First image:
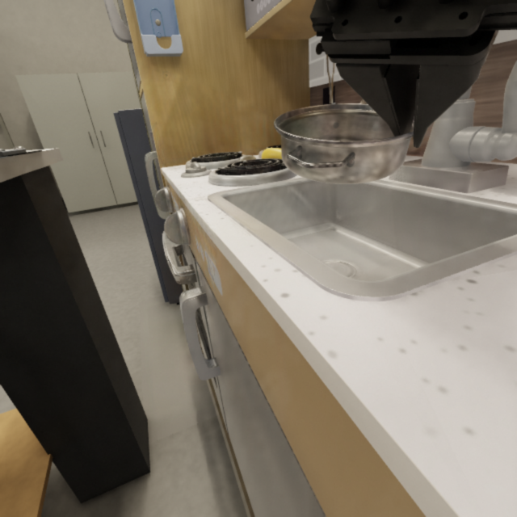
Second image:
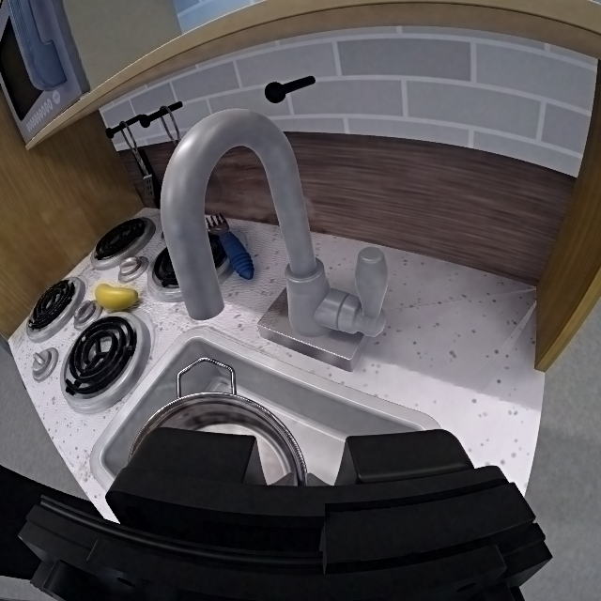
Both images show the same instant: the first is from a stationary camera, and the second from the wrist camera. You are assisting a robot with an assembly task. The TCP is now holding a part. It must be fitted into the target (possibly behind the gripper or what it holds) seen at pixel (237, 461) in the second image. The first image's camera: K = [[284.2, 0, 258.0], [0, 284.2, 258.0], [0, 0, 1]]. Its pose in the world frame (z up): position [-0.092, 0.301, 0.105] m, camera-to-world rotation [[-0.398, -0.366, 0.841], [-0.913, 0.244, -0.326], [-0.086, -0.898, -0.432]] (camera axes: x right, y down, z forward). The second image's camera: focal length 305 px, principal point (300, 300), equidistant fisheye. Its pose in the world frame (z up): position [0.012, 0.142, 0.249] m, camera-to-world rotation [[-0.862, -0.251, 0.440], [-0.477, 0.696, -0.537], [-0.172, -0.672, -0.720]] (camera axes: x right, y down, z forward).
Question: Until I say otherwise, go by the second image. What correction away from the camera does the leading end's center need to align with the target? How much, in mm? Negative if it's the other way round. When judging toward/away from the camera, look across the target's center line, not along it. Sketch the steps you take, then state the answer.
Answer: The second image: leading end at (224, 481), target at (237, 461)
The first image: leading end at (339, 162), target at (340, 202)
Let g be the gap along the axis, d the offset away from the second image's camera, and s the offset downward in the second image
s ≈ 16.7 mm
In the second image it looks -0.2 mm out along the axis: 0.41 g + 0.91 d - 0.08 s = -0.2
In the first image it looks 29.9 mm out along the axis: 0.96 g + 0.2 d - 0.18 s = 29.9
Solving: g = 37.5 mm, d = -15.7 mm
=> 15.7
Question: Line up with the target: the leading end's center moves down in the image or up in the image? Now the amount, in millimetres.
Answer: up, 16.7 mm
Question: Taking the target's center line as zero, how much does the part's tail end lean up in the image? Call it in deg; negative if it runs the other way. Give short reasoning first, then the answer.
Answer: Leading end at (224, 481)
10 mm back along its center line: (220, 481)
If it were straight, that would be at (217, 478)
The difference has a component of 1.4 px down in the image
At about 1.64 px/mm, that's 1.4 / 1.64 = 0.9 mm
Its tail end leans asin(0.9 / 10) = 5° that way, so its leading end points up in the image
=> -5
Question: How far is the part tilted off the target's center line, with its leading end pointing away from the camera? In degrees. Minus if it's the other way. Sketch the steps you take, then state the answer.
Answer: Leading end at (224, 481)
10 mm back along its center line: (220, 481)
If it were straight, that would be at (217, 478)
The difference has a component of 3.5 px closer to the camera
At about 1.59 px/mm, that's 3.5 / 1.59 = 2.2 mm
Its tail end leans asin(2.2 / 10) = 13° that way, so its leading end points farther from the camera
=> 13
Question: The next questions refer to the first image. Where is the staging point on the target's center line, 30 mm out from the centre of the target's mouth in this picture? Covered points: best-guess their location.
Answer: (342, 167)
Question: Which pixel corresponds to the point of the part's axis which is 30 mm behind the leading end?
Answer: (344, 120)
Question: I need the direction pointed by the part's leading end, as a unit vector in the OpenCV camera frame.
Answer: [0.06, 0.77, 0.63]
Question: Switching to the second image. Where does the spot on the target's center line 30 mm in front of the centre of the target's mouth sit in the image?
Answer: (222, 451)
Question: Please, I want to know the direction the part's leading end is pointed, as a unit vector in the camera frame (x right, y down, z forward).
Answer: [0.01, 0.55, 0.84]
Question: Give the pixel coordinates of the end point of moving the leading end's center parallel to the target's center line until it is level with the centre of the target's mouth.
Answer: (244, 490)
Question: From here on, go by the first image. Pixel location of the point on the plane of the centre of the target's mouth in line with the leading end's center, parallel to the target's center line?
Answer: (337, 210)
